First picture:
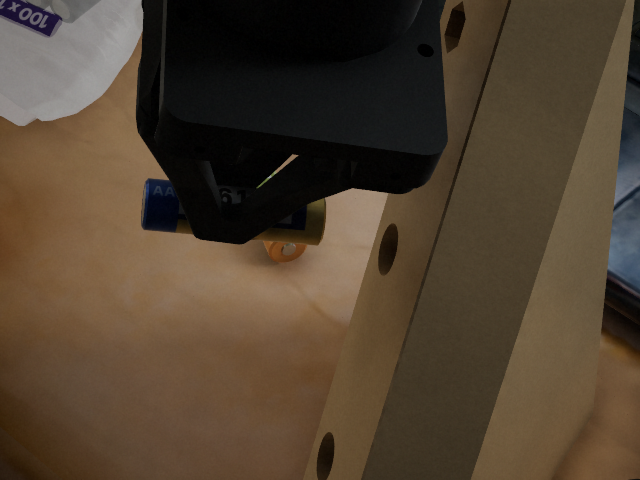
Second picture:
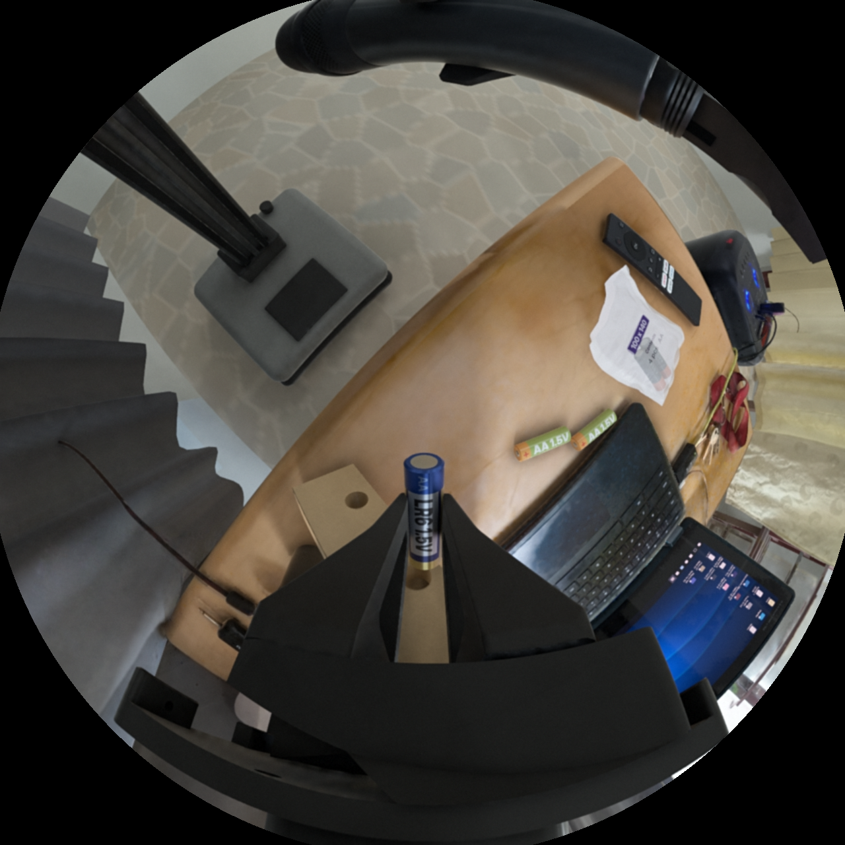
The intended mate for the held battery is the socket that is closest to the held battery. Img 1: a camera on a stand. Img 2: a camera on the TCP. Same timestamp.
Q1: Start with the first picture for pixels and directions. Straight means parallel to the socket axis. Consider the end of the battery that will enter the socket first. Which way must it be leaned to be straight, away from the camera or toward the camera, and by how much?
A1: Away from the camera, 7°
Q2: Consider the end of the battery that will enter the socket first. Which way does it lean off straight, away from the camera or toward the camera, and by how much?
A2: Toward the camera, 7°
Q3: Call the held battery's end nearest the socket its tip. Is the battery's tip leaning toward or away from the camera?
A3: It's leaning toward the camera.
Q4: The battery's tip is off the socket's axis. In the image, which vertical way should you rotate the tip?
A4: Down
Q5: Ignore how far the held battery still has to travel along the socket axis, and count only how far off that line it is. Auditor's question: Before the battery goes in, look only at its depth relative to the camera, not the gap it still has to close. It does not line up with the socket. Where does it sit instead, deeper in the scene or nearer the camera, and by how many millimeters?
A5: Deeper in the scene, 1.0 mm
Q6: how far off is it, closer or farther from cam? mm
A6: farther, 1.0 mm
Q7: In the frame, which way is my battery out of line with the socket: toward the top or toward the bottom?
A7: top
